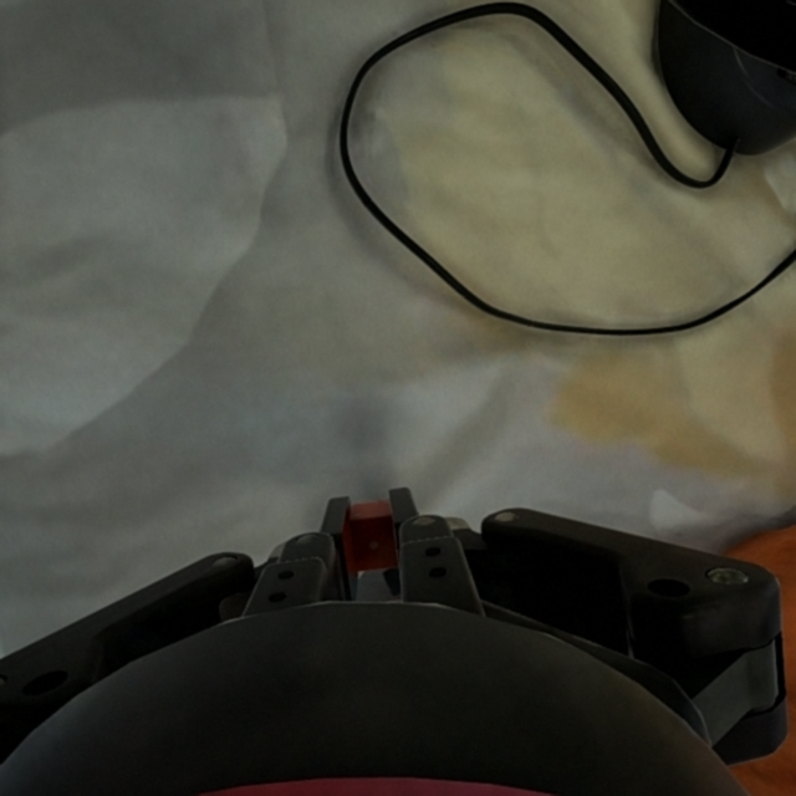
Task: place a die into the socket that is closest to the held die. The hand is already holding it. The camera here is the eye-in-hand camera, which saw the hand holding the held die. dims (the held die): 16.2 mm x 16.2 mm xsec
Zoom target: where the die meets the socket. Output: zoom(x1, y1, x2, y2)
zoom(280, 450, 470, 640)
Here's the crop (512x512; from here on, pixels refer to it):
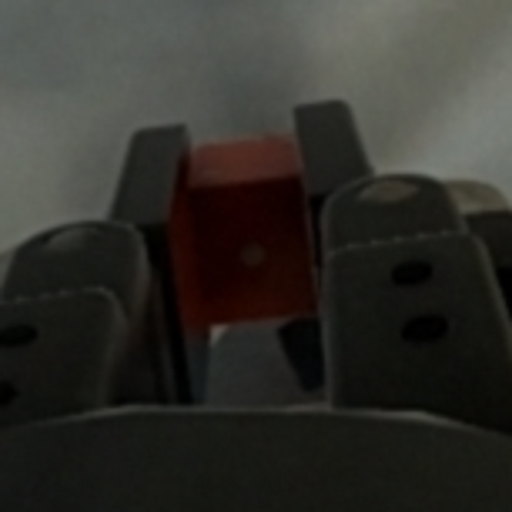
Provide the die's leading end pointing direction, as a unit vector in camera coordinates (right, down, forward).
[0.15, 0.98, 0.14]
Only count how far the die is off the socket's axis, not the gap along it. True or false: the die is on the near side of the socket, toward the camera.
True
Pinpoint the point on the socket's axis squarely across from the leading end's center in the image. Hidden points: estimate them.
(325, 258)
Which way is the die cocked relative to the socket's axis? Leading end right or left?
Left
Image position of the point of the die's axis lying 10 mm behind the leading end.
(258, 210)
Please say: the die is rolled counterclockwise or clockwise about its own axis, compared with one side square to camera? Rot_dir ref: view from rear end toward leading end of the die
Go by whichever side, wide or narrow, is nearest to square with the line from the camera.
Clockwise
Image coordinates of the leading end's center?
(271, 293)
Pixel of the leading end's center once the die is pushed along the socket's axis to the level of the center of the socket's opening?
(302, 361)
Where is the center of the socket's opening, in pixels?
(356, 325)
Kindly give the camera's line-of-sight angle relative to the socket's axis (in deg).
63
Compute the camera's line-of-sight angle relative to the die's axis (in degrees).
67
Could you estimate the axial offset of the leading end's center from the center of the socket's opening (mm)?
9.3
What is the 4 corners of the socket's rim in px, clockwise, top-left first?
(273, 329), (403, 262), (446, 321), (304, 396)
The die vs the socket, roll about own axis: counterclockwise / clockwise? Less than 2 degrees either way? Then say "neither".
Clockwise
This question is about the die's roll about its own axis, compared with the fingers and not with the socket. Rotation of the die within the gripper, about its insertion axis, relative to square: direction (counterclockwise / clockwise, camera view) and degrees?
clockwise, 7°
